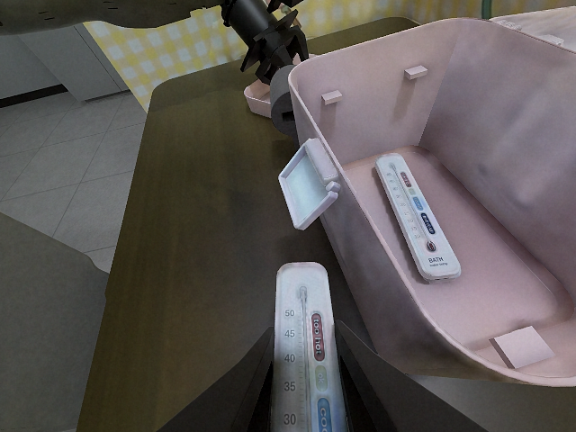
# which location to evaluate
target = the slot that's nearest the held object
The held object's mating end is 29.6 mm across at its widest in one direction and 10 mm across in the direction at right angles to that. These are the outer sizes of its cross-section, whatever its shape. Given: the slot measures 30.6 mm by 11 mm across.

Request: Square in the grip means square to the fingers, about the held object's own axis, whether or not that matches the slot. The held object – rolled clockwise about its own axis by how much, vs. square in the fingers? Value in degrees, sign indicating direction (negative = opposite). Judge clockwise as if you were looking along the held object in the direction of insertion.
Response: 1

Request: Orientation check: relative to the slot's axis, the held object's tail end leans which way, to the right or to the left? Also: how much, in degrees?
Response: 3 degrees left

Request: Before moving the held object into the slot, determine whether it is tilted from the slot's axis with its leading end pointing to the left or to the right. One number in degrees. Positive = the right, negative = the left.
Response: 3
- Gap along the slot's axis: 0.1634 m
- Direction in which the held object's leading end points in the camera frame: [0.00, -0.70, 0.71]

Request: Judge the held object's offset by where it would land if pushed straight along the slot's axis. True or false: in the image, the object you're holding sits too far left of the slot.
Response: True
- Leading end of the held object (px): (301, 265)
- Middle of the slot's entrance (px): (296, 115)

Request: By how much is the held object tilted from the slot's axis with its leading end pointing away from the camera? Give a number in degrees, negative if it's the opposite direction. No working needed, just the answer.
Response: 11

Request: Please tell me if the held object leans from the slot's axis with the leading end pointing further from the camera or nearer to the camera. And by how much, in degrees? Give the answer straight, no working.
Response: 11 degrees further

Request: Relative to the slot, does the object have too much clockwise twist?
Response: Yes.

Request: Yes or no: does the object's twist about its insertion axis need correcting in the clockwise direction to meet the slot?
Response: No
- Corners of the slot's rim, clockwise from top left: (280, 113), (310, 106), (311, 117), (282, 122)
